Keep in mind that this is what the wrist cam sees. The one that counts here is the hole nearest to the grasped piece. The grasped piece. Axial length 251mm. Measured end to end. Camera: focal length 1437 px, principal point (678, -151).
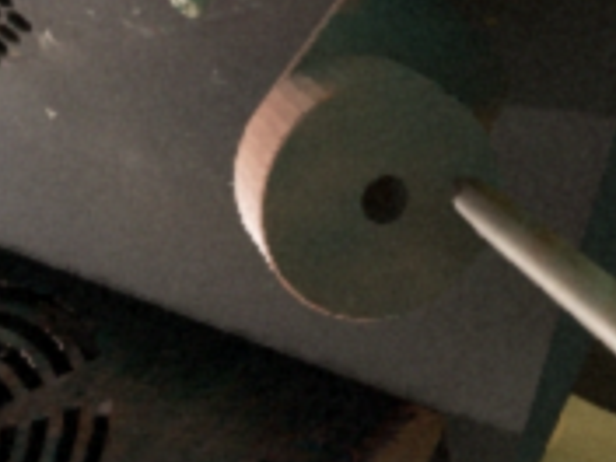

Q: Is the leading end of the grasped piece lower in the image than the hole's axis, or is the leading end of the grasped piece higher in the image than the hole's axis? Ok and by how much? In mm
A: higher, 1.6 mm
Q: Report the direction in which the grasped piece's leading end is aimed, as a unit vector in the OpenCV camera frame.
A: [-0.44, -0.05, 0.89]
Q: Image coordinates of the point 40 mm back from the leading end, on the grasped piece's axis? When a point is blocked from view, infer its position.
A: (579, 286)
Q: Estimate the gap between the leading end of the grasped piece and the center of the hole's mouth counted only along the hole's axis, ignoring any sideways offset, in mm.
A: 2.0 mm
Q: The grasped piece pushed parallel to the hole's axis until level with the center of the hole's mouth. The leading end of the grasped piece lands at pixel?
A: (450, 178)
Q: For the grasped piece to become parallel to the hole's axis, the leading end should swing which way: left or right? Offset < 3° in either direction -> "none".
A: none
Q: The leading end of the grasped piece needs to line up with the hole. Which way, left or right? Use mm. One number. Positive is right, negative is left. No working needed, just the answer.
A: -8.3
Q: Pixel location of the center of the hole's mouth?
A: (384, 199)
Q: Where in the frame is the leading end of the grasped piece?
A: (455, 182)
